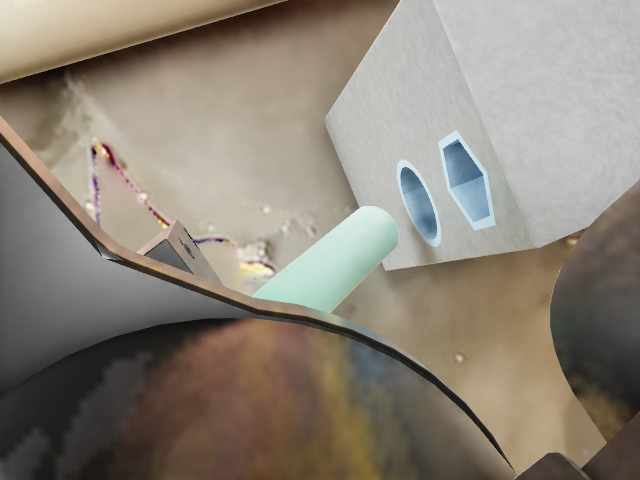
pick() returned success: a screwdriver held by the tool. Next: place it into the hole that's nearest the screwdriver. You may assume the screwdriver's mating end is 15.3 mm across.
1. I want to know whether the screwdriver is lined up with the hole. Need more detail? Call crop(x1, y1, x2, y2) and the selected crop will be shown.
crop(230, 100, 480, 350)
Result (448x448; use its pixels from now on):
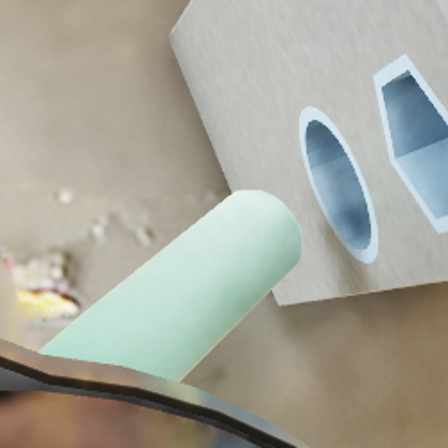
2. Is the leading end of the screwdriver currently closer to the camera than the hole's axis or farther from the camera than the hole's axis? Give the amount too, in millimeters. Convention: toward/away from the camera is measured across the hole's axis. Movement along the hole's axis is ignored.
farther, 5.7 mm
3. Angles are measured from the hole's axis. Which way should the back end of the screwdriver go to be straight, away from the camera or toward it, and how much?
Away from the camera, 15 degrees.
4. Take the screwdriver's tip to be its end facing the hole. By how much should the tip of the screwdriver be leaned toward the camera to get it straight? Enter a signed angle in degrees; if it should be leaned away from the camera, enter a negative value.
15°
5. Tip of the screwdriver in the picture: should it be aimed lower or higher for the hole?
lower
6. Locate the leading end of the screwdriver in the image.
(280, 215)
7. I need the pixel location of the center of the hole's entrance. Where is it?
(337, 185)
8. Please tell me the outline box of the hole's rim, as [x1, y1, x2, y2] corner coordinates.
[305, 119, 371, 250]
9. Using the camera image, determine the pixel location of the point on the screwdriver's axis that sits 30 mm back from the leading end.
(135, 342)
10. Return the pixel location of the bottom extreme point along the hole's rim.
(363, 250)
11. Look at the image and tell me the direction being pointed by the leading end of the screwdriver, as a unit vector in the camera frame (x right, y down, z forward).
[0.70, -0.59, 0.40]
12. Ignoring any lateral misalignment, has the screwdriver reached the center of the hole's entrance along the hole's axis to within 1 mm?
no
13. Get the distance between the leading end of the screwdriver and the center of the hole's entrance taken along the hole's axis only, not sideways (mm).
8.0 mm
